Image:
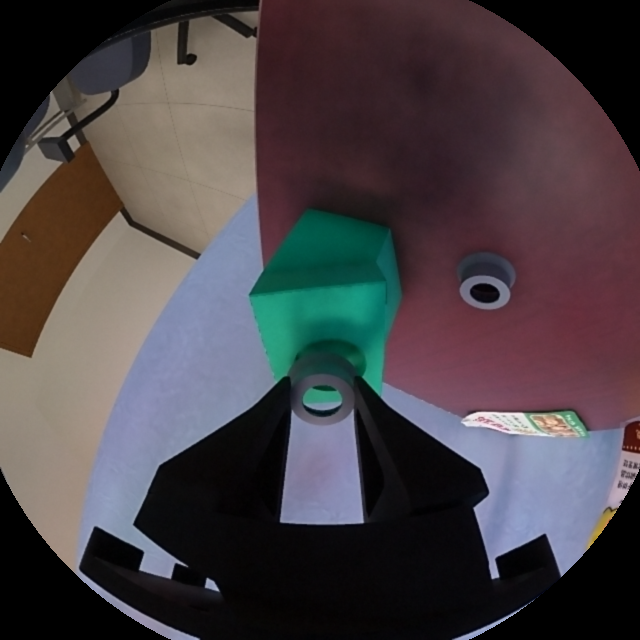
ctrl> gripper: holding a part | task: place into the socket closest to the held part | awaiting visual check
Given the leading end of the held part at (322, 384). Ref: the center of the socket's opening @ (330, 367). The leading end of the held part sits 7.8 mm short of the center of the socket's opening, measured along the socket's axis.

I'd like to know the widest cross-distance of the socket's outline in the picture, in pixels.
73 px
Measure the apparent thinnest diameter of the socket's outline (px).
53 px
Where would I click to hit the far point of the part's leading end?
(323, 412)
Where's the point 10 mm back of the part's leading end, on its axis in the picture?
(322, 395)
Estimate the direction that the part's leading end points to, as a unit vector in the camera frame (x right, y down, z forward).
[0.02, -0.31, 0.95]
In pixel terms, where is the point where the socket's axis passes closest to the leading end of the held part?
(330, 378)
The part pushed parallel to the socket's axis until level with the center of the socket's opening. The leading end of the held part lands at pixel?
(322, 373)
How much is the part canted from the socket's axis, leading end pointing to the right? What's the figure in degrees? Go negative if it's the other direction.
-0.2
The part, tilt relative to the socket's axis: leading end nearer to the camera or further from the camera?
further
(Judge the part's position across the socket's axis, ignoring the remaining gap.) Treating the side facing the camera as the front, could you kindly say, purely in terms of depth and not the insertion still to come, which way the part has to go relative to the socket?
Toward the front
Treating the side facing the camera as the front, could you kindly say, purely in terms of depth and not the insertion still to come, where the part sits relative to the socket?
Behind it
